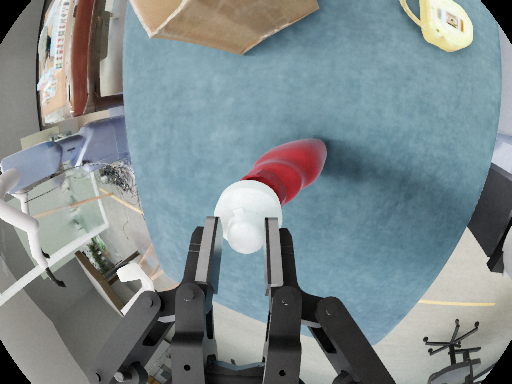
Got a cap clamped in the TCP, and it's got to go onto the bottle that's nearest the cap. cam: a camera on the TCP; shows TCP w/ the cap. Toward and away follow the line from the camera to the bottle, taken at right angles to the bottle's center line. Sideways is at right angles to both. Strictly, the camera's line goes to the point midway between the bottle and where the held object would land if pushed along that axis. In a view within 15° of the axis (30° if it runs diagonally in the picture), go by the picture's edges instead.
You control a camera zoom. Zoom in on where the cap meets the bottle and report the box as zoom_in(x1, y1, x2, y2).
zoom_in(170, 120, 310, 260)
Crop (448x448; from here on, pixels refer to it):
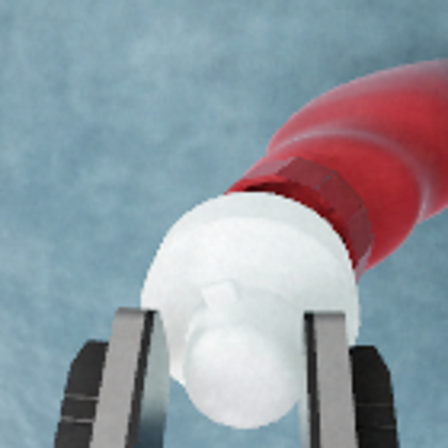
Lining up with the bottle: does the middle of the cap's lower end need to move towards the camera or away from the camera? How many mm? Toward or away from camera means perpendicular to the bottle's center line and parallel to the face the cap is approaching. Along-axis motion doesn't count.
Towards, 2 mm
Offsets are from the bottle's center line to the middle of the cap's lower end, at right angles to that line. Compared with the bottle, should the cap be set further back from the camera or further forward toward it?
Further forward
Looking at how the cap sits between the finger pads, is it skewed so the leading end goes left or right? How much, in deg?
Right, 1 degree
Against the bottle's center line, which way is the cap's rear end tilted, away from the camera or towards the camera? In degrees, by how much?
Towards, 16 degrees
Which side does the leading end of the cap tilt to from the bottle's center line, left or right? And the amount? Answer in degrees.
Left, 16 degrees
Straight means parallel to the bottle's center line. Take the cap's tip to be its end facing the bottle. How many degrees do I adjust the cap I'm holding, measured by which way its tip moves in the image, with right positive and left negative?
16°
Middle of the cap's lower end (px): (253, 286)
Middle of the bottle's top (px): (277, 253)
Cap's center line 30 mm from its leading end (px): (244, 368)
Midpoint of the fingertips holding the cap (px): (230, 372)
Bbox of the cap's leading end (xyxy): [154, 191, 353, 368]
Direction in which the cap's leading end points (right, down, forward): [0.02, -0.38, 0.92]
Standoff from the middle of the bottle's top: 12 mm
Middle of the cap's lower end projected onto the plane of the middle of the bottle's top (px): (275, 262)
